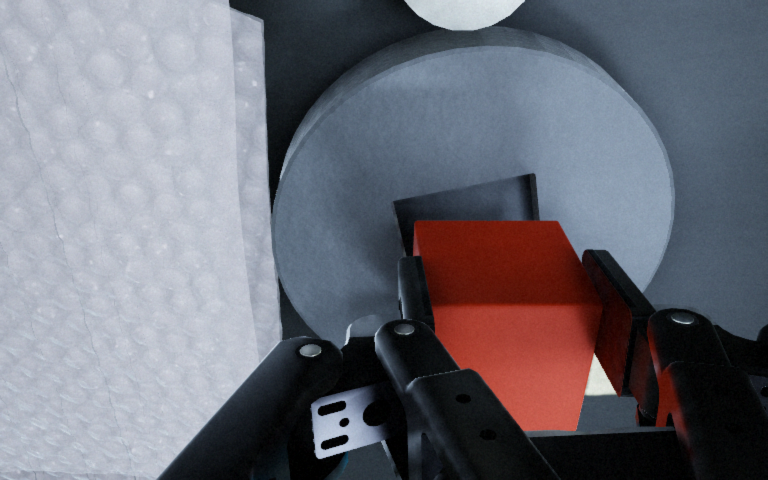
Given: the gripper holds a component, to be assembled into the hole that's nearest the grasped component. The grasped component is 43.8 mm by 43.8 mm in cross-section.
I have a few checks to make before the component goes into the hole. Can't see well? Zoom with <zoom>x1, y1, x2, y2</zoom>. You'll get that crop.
<zoom>240, 70, 650, 480</zoom>
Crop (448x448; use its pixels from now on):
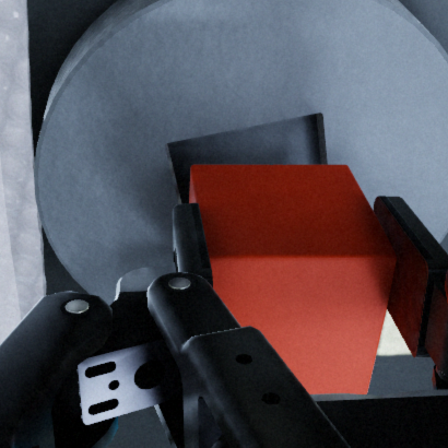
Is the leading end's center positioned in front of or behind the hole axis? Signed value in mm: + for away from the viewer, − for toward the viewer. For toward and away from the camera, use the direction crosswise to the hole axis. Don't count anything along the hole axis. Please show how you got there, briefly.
Leading end at (262, 229), hole at (253, 192)
Gap along the axis ≈ 11.9 mm
Pushed straight in, it lands at (256, 205)
Its miss has a component of 13.5 px away from the viewer
Scale that way ≈ 2.65 px/mm
Offset = 13.5 / 2.65 = 5.1 mm
So: 5.1
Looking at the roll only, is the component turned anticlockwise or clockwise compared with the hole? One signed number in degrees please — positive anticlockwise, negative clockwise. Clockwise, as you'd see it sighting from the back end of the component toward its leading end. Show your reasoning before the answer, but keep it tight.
Across its leading end, its midline runs from (187, 229) to (336, 229)
Matched to the hole, that would run from (188, 243) to (337, 214)
So it's rolled about 13° clockwise
So: -13
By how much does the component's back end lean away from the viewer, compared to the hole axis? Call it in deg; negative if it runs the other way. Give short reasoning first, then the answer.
If it were straight, the component would be seen about 39° from end-on
It's seen about 35° from end-on
Its back end leans 39 - 35 = 4° toward the viewer, so its leading end points away from the viewer
So: -4
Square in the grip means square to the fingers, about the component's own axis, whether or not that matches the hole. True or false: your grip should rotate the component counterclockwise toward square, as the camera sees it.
True
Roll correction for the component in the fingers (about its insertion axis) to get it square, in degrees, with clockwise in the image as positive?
-2°
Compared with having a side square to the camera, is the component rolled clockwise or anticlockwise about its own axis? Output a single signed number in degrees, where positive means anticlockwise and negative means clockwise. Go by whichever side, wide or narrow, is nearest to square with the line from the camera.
-18
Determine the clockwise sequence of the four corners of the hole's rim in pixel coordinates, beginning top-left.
(164, 143), (322, 112), (334, 236), (193, 262)
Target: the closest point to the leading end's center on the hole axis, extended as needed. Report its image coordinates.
(259, 215)
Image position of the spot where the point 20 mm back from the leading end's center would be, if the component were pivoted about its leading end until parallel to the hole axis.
(273, 274)
